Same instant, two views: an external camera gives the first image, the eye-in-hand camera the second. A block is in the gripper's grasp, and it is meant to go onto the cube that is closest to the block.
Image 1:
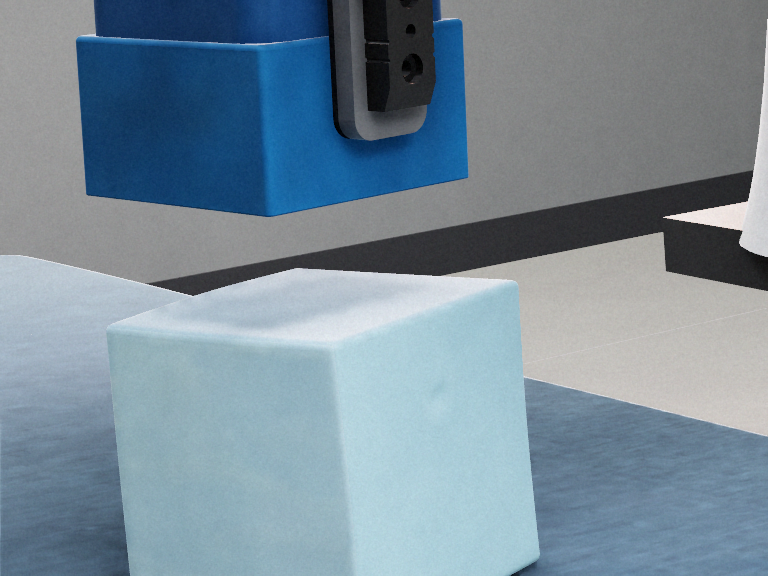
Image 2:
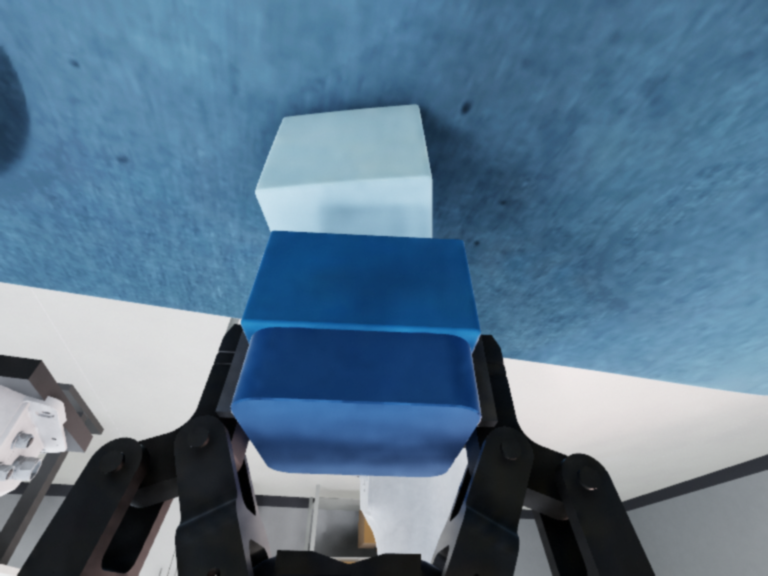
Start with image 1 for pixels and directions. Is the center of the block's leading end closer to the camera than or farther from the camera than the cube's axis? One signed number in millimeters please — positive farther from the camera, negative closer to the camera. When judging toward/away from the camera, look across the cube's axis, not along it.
1.8

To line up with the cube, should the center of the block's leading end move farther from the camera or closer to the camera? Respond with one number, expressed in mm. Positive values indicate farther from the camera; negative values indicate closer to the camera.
-1.8

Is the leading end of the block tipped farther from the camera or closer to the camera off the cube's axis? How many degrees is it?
0°

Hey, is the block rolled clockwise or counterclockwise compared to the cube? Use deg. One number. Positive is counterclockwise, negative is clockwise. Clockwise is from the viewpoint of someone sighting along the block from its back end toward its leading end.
-8

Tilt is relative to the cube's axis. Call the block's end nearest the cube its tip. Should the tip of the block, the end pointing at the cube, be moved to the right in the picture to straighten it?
Yes

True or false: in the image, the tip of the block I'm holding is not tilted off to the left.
False
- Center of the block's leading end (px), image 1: (277,186)
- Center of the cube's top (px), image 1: (311,298)
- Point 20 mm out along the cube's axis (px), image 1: (303,212)
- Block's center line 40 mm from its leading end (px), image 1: (267,9)
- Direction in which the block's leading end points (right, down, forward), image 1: [0.05, 0.98, 0.19]
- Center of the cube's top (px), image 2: (356,255)
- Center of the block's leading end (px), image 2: (366,296)
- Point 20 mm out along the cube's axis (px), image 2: (354,289)
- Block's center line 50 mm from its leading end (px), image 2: (358,427)
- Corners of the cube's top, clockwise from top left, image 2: (255,194), (433,179), (431,301), (301,309)
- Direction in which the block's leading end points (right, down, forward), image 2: [0.02, -0.75, 0.66]
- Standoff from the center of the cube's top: 26.1 mm
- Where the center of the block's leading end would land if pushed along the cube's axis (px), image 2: (367,251)
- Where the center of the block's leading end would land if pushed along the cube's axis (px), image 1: (287,299)

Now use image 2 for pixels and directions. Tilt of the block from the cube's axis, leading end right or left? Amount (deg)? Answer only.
Right, 2°

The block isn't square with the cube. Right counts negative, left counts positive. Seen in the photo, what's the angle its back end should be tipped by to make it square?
-2°

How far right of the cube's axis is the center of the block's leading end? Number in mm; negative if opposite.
4.9

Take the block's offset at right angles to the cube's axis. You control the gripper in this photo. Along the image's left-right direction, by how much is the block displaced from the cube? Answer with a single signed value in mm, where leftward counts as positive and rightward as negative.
-4.9 mm
